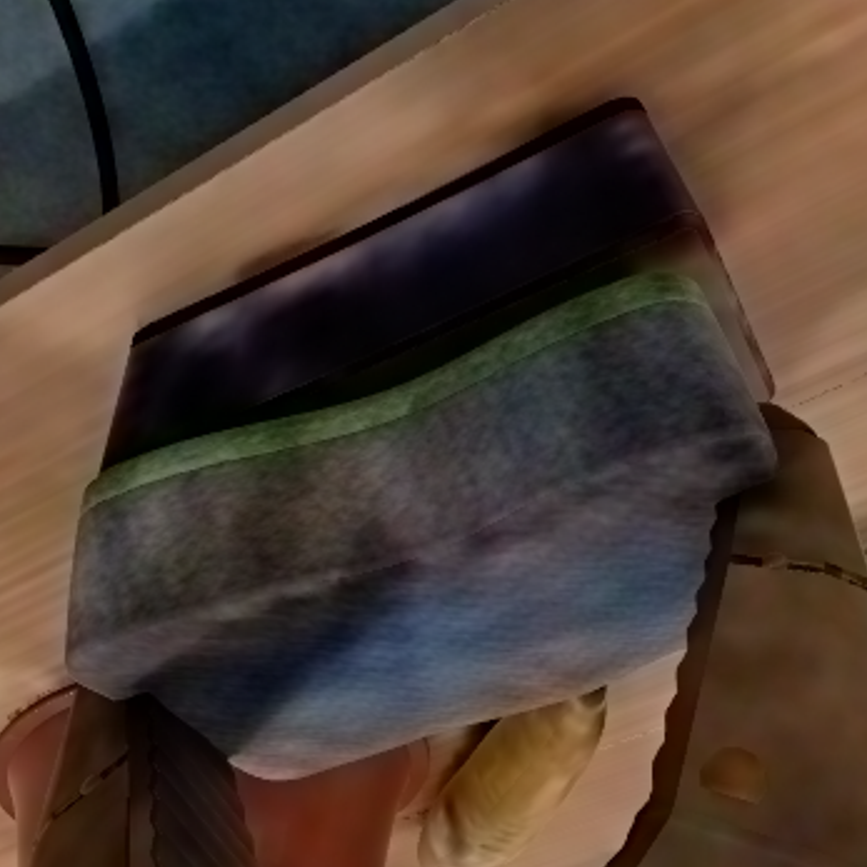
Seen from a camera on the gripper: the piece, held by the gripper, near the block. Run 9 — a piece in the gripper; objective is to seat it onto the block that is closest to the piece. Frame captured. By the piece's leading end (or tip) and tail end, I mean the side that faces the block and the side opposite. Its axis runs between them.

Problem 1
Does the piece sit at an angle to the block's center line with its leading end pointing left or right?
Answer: left
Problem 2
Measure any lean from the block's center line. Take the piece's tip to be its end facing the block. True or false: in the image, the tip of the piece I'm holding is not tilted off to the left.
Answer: False
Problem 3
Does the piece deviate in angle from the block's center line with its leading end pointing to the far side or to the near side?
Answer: near side
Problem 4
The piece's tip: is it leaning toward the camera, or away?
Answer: toward
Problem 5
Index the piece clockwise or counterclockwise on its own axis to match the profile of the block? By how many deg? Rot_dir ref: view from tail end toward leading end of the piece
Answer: counterclockwise, 6 degrees
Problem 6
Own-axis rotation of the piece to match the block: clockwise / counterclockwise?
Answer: counterclockwise
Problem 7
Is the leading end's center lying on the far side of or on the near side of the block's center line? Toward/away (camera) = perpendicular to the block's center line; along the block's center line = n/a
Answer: far side
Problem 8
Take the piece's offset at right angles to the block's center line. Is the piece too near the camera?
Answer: No
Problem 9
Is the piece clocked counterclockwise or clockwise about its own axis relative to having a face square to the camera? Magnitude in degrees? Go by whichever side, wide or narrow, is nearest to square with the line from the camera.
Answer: counterclockwise, 15 degrees
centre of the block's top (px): [440, 441]
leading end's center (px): [443, 476]
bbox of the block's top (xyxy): [86, 207, 784, 611]
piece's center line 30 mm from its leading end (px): [470, 629]
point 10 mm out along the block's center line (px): [445, 483]
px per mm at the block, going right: 5.0
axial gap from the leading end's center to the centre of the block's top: 6.2 mm
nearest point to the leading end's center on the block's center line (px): [443, 467]
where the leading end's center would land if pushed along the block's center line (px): [440, 450]
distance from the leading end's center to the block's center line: 2.8 mm
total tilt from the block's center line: 6 degrees
